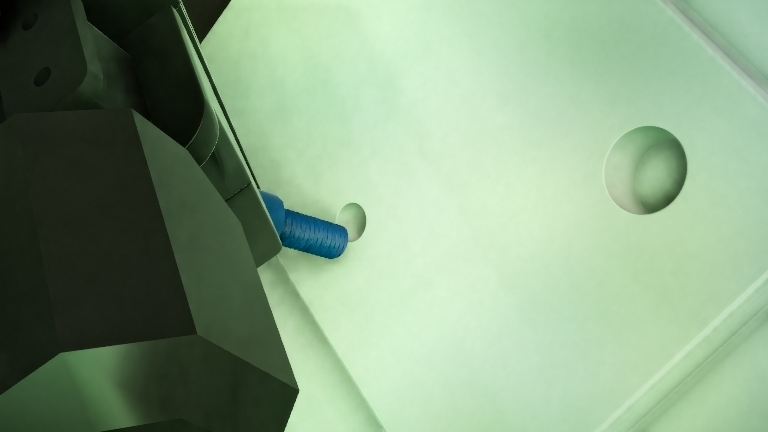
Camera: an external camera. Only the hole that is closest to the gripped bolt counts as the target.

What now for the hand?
Swing the gripped bolt's rear end 6.2 degrees down in the image and 7.7 degrees toward the camera, pivoting on its leading end. Shift the gripped bolt 5.1 mm up in the image and 1.2 mm toward the camera. Then guide it straight in.
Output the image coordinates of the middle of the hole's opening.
(350, 222)
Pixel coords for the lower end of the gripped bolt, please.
(336, 242)
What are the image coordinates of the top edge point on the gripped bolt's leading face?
(340, 225)
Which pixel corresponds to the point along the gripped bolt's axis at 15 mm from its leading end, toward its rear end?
(286, 228)
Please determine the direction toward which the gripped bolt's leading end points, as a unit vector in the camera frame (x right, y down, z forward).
[0.70, 0.23, 0.67]
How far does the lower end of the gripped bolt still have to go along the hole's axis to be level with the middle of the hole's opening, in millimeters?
2.5 mm
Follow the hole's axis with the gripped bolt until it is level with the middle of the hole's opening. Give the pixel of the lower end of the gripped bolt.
(343, 243)
